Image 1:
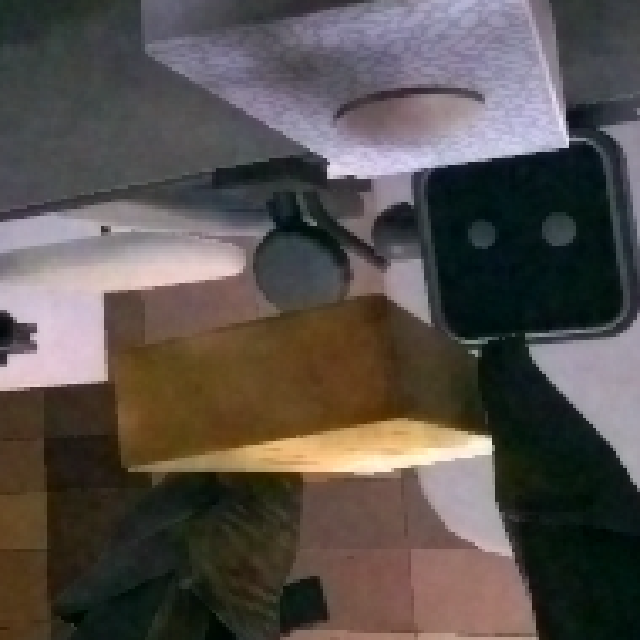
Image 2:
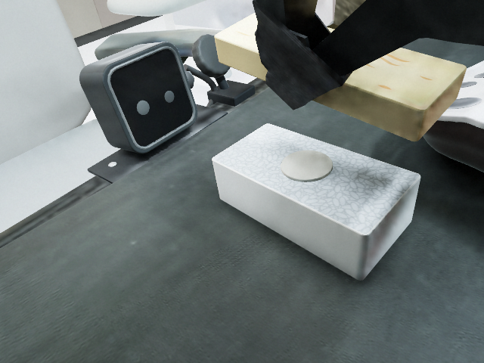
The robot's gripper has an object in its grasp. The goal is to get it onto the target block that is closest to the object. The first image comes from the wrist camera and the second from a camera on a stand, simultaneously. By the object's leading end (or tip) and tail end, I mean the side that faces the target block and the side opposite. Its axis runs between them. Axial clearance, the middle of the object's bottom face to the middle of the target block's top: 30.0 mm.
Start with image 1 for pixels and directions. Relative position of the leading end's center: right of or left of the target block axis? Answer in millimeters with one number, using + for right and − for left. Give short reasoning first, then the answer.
Leading end at (367, 365), target block at (410, 119)
Gap along the axis ≈ 30.0 mm
Pushed straight on, it lands at (347, 126)
Its miss has a component of 64.1 px left
Scale that way ≈ 7.94 px/mm
Offset = 64.1 / 7.94 = 8.1 mm
Final answer: -8.1
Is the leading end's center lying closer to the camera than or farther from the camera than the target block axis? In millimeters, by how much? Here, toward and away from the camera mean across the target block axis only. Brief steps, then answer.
Image 1: leading end at (367, 365), target block at (410, 119)
Image 2: leading end at (323, 79), target block at (306, 164)
Let g be the gap along the axis, d the offset away from image 1's camera, and s the offset to the right in image 1
s ≈ -8.1 mm
In image 1 it looks 28.9 mm out along the axis: 0.96 g + 0.27 d + 0.01 s = 28.9
In image 2 it looks 6.1 mm across the axis (right is positive): -0.62 d - 0.78 s = 6.1
Solving: g = 30.1 mm, d = 0.4 mm
Final answer: 0.4 mm farther
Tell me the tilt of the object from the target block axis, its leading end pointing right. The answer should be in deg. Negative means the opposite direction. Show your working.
Leading end at (367, 365)
10 mm back along its center line: (380, 449)
If it were straight, that would be at (375, 450)
The difference has a component of 6.2 px right
At about 8.45 px/mm, that's 6.2 / 8.45 = 0.7 mm
Its tail end leans asin(0.7 / 10) = 4° that way, so its leading end points left
Final answer: -4
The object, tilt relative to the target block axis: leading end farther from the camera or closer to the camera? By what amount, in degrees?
8° farther
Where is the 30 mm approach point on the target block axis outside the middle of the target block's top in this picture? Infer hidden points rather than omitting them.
(434, 359)
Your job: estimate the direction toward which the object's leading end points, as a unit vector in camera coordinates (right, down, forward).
[-0.15, -0.94, 0.31]
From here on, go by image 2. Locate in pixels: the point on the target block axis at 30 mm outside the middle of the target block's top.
(304, 87)
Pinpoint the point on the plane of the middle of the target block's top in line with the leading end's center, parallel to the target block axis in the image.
(322, 155)
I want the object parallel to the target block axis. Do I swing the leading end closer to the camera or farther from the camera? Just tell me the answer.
closer
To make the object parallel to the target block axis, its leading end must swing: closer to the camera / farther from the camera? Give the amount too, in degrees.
9° closer
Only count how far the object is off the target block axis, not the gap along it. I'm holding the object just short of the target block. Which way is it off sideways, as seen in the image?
Right.
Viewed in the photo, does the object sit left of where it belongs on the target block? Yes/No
No
